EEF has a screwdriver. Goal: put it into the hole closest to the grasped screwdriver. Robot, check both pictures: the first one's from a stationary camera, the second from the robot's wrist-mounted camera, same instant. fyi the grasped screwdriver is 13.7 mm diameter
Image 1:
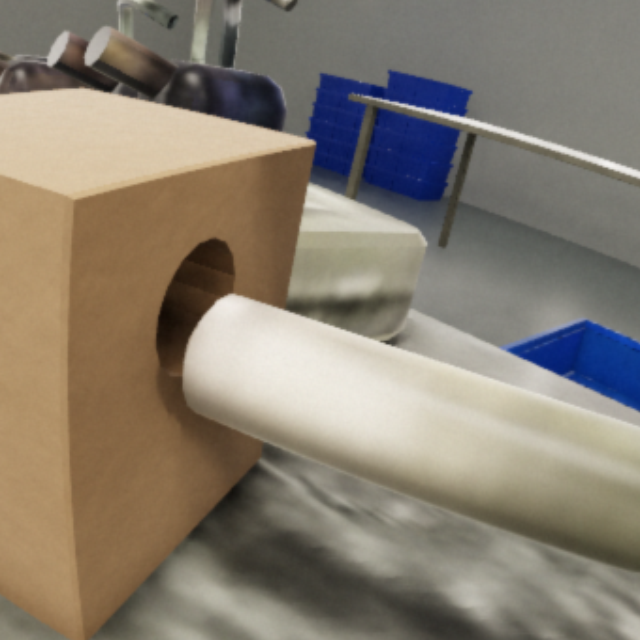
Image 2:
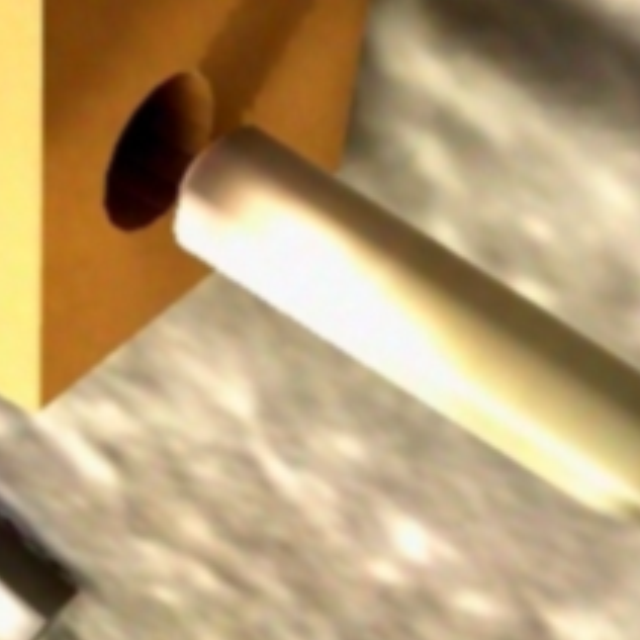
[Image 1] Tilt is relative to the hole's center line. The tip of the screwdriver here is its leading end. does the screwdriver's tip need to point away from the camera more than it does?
no
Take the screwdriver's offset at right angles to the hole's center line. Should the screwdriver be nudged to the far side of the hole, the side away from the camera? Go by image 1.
Yes
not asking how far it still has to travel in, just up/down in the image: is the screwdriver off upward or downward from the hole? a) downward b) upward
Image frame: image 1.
a
